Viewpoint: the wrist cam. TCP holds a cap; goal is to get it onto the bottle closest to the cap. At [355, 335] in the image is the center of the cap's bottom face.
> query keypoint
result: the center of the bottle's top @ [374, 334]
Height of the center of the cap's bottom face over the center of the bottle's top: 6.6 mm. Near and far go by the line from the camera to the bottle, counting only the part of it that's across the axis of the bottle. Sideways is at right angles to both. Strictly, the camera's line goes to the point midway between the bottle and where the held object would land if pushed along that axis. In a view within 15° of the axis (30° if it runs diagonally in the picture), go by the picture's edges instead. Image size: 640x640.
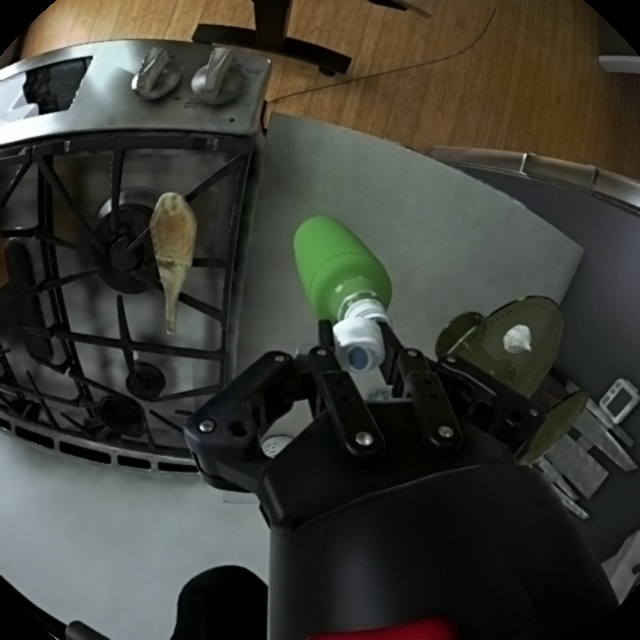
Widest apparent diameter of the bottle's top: 42 px
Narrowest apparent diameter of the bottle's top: 32 px
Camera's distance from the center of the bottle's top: 17.6 cm
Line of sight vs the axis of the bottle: 40°
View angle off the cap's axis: 48°
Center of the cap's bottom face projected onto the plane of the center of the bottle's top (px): [352, 329]
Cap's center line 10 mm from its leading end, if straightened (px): [360, 346]
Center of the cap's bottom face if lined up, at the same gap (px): [377, 340]
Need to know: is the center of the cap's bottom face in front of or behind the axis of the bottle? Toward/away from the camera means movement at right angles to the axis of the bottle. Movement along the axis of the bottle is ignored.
In front
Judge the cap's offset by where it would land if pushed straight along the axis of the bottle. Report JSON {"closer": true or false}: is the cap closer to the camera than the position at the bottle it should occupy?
{"closer": true}
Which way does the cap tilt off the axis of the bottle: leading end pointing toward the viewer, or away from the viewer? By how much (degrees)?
Toward, 7°
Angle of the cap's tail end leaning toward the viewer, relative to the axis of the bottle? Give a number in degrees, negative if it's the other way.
-7
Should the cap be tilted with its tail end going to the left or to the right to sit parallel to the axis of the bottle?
Right
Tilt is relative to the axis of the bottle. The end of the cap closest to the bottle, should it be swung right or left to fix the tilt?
It should be swung left.
